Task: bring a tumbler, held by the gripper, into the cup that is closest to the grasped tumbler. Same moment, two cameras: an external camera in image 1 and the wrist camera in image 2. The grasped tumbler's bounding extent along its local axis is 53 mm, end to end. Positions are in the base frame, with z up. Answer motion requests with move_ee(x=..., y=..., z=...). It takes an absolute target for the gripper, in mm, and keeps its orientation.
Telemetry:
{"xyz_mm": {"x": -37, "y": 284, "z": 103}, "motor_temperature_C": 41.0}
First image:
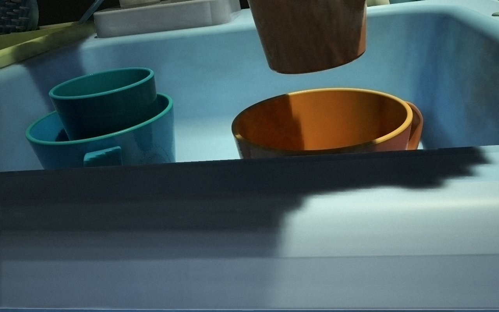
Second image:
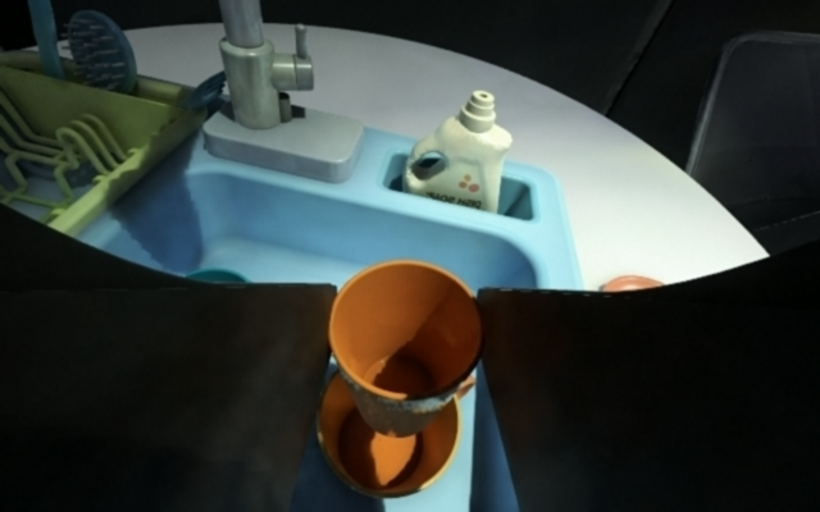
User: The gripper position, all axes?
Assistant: {"x": -37, "y": 284, "z": 103}

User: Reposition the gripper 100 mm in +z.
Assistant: move_ee(x=-37, y=284, z=203)
